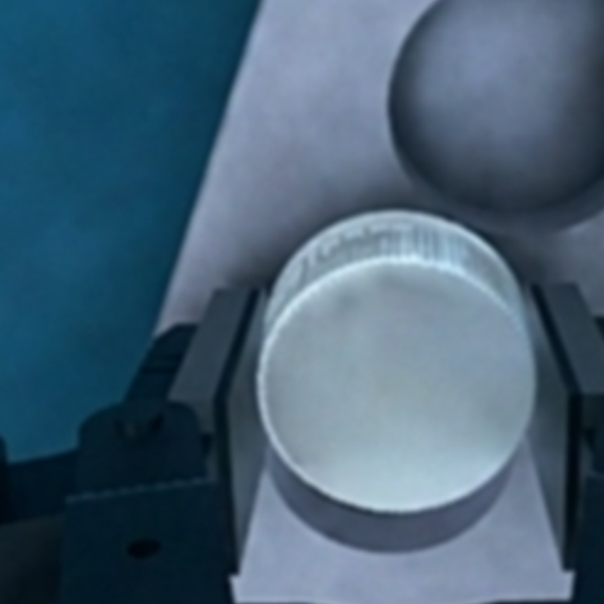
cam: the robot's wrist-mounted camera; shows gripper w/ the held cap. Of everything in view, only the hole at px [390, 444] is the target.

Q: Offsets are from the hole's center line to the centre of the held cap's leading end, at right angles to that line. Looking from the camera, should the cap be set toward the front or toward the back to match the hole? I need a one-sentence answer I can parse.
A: It should be set toward the back.
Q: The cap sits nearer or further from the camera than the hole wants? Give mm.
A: Nearer, 19.5 mm.
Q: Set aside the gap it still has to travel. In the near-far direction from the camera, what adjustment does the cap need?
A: Move it farther from the camera.
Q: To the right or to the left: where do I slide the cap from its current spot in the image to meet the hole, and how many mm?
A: To the left, 1.3 mm
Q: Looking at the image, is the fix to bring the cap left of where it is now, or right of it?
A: The fix is to bring it left.
